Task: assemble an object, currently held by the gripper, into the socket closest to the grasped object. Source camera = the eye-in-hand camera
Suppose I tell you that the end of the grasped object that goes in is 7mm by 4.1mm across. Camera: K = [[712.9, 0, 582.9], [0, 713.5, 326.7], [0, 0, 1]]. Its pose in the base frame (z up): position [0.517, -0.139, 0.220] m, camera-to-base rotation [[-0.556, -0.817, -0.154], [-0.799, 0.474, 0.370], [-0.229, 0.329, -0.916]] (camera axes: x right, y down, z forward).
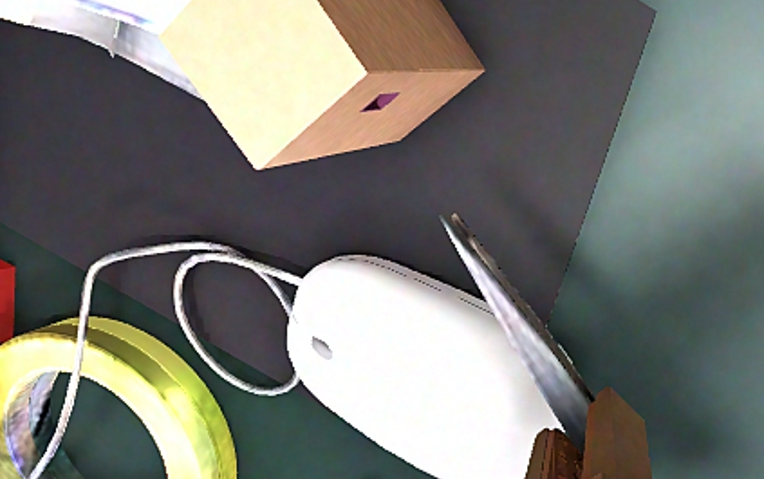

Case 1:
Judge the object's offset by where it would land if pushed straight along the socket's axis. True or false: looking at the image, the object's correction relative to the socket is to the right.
True
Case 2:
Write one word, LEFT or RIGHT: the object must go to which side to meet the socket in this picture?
RIGHT
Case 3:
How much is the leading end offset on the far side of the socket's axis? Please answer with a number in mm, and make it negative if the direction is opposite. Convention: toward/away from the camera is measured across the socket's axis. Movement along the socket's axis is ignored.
-3
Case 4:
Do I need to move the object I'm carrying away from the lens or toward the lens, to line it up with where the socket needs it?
I need to move it away from the lens.
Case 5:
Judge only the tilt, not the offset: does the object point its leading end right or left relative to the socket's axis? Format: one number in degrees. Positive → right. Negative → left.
1
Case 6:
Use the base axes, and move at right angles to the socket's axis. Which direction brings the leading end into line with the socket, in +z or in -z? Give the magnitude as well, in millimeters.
3 mm -z
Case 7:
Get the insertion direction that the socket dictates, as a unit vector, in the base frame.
[1.00, 0.00, 0.00]
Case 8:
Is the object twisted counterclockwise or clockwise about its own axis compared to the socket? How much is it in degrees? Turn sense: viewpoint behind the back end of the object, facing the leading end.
Hard to tell from this view: somewhere between 8 degrees clockwise and 23 degrees counterclockwise. I'd look again from closer, or from another side.
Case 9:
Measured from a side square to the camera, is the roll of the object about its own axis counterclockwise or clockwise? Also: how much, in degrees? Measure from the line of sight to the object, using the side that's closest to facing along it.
Hard to tell from this view: somewhere between 17 degrees counterclockwise and 48 degrees counterclockwise. A closer look or another angle would help.
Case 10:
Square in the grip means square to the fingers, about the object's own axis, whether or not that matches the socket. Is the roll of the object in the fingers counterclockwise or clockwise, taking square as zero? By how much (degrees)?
Hard to tell from this view: somewhere between 9 degrees clockwise and 22 degrees counterclockwise. I'd look again from closer, or from another side.
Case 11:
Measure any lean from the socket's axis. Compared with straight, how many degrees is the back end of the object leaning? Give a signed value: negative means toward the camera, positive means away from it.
-12°
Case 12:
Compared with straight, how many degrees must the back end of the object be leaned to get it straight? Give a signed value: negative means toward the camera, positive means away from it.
+12°
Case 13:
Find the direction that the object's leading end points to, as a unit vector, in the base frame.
[0.98, 0.07, -0.20]
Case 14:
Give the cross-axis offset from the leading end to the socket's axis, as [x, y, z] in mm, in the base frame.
[0.0, -0.7, -3.4]
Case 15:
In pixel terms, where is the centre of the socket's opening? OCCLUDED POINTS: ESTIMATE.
[380, 102]
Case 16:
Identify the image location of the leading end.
[448, 214]
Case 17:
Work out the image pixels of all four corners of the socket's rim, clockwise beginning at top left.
[362, 110], [380, 95], [398, 93], [381, 108]
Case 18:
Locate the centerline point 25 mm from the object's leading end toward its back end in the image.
[502, 295]
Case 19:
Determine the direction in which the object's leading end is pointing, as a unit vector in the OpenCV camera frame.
[-0.56, -0.83, 0.06]
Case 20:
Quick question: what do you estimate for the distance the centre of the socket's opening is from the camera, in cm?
19.4 cm
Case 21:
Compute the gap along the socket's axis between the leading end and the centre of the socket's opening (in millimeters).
32
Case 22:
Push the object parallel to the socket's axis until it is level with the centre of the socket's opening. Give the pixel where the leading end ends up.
[371, 104]
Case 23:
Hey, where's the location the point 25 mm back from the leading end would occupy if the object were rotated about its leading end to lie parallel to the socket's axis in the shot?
[504, 295]
